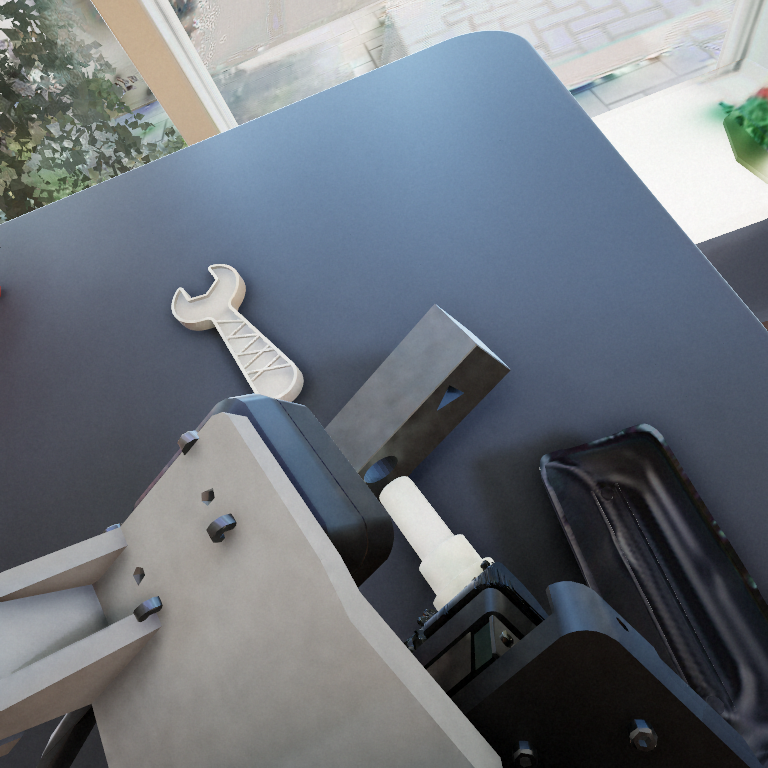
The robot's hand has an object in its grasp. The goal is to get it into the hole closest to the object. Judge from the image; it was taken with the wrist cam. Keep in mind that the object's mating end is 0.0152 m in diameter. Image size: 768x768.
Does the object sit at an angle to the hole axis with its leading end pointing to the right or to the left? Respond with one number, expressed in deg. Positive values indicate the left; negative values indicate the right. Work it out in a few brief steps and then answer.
Leading end at (393, 487)
30 mm back along its center line: (438, 547)
If it were straight, that would be at (436, 548)
The difference has a component of 1.7 px to the right
At about 2.66 px/mm, that's 1.7 / 2.66 = 0.6 mm
Its tail end leans asin(0.6 / 30) = 1° that way, so its leading end points to the left
So: 1
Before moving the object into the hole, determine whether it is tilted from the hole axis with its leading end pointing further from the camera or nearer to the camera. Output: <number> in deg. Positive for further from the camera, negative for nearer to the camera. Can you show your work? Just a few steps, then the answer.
If it were straight, the object would be seen about 67° from end-on
It's seen about 68° from end-on
Its tail end leans 68 - 67 = 1° further from the camera, so its leading end points nearer to the camera
So: -1
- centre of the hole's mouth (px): (381, 469)
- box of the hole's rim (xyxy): [364, 455, 397, 482]
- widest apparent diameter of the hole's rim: 39 px
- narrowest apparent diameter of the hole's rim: 17 px
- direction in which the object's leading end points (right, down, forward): [-0.55, -0.65, 0.53]
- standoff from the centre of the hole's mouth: 9.1 mm
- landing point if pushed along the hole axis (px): (382, 471)
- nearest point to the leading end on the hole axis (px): (392, 486)
